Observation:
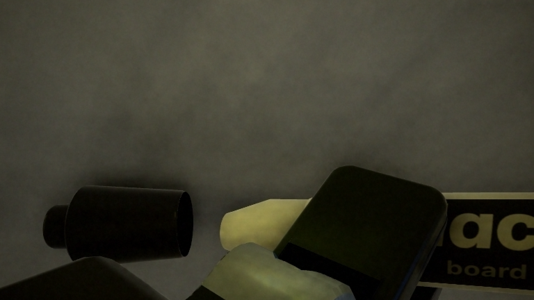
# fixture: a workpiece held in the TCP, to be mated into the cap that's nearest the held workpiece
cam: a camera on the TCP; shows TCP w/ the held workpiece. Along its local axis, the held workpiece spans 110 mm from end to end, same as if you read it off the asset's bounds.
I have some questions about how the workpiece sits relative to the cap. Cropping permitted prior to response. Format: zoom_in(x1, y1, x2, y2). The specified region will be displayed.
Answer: zoom_in(110, 130, 280, 300)
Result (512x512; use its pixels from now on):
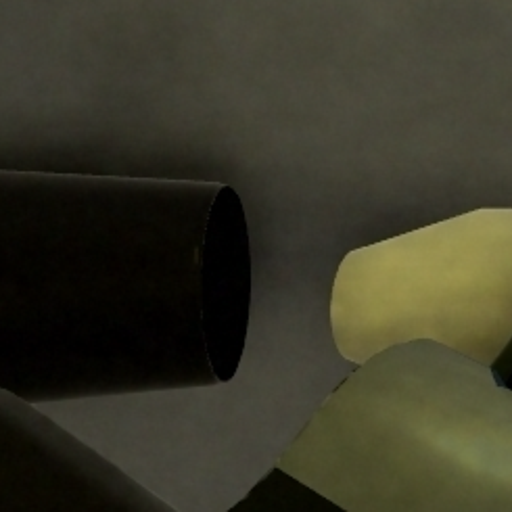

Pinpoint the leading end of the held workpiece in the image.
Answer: (354, 304)

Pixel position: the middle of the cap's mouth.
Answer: (223, 282)

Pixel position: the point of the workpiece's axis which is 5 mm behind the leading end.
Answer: (416, 307)

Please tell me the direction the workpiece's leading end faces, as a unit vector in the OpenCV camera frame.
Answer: [-0.94, 0.03, 0.33]

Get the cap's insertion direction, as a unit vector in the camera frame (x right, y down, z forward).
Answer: [-1.00, 0.03, 0.06]

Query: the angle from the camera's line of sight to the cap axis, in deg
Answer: 75

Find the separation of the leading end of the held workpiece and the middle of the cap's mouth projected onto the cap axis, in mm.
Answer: 9.9

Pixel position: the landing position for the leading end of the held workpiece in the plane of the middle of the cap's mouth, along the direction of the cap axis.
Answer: (222, 307)

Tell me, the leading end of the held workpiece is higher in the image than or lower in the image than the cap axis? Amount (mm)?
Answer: 1.8 mm lower

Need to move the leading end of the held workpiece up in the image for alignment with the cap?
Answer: yes

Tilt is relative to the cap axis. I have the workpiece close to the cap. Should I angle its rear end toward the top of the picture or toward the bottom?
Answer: Top

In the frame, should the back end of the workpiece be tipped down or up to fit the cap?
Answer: up

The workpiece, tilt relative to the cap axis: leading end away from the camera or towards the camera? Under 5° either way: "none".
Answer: away

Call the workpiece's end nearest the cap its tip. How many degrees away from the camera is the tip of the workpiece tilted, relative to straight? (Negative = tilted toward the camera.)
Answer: 16°
